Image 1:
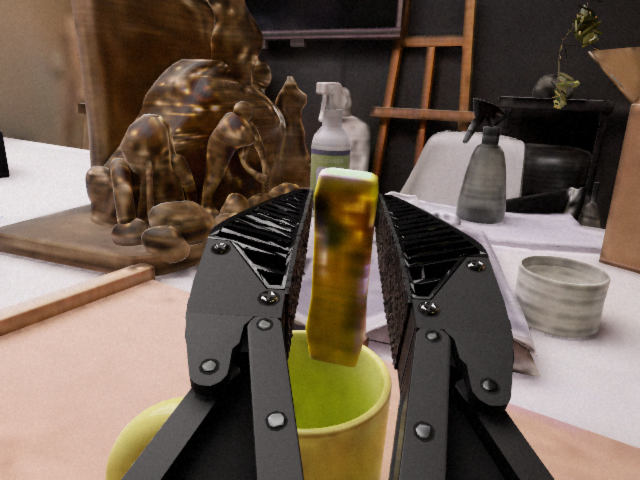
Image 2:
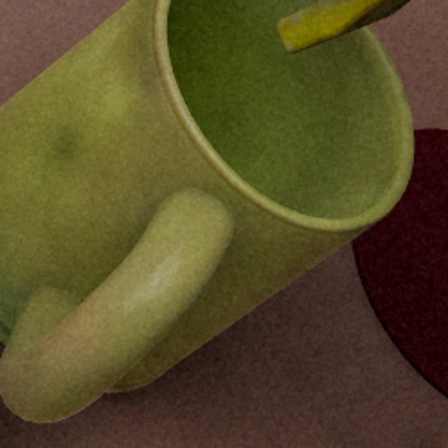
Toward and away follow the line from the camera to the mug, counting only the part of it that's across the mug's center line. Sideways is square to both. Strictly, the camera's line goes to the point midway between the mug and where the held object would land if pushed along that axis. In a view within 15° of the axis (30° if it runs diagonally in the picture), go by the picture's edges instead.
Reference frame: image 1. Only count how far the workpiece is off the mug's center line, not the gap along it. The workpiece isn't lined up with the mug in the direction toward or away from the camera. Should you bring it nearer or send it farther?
Nearer
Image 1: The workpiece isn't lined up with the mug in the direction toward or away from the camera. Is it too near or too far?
Too far
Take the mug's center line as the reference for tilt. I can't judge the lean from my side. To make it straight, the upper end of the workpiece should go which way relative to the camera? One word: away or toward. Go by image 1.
away
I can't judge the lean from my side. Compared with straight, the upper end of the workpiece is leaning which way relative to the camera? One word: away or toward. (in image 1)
toward
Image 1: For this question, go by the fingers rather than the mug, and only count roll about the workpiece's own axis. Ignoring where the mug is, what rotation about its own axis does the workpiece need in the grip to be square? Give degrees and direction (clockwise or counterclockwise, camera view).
11° counterclockwise
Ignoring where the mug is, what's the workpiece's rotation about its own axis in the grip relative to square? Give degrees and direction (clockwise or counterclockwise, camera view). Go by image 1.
11° clockwise
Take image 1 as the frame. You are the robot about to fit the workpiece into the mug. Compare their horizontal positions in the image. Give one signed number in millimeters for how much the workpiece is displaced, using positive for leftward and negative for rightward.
-13.3 mm
